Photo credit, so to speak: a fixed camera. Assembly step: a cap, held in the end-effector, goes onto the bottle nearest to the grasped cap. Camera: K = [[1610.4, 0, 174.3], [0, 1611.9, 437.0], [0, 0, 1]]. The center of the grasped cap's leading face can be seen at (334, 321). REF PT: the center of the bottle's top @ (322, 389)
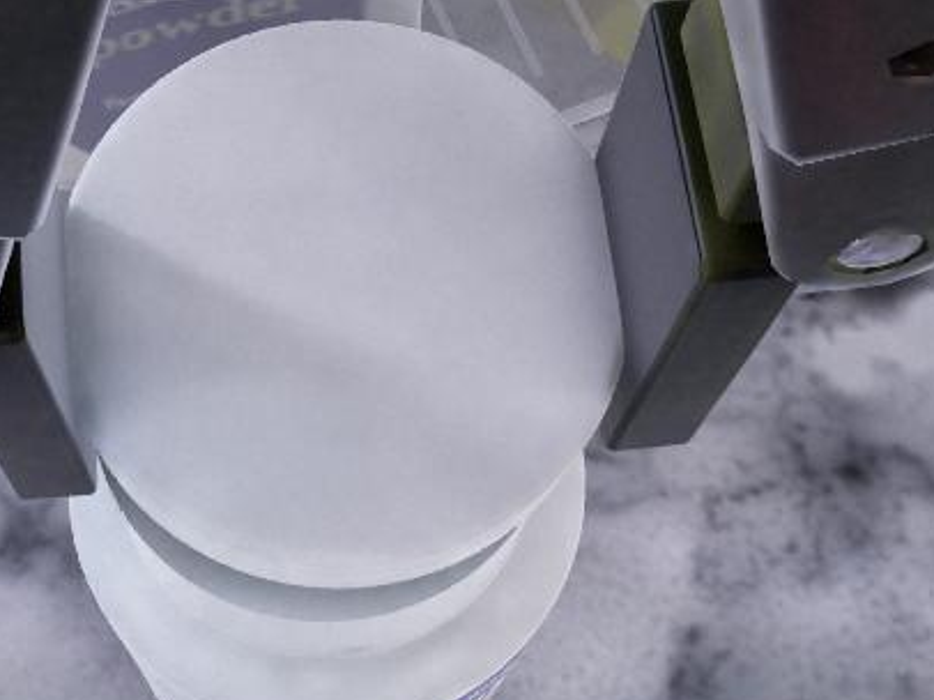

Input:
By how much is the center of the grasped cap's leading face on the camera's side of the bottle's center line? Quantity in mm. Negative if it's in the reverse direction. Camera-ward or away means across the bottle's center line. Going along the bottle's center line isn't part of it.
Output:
-5.5
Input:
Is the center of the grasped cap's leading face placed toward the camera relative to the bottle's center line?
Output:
No
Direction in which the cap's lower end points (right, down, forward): [0.06, 0.26, 0.96]
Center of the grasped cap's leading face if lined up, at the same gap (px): (322, 381)
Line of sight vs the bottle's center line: 19°
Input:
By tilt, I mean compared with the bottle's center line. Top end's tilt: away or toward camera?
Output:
toward
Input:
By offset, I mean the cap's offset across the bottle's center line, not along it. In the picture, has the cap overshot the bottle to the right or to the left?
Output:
It has overshot to the right.
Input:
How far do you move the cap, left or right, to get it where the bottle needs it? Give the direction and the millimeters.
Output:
1.0 mm left
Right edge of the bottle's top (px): (562, 390)
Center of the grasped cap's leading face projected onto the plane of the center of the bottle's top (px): (334, 330)
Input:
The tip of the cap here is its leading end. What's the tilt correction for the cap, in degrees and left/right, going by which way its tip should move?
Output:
2° right
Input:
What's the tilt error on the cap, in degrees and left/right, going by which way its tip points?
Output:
2° left
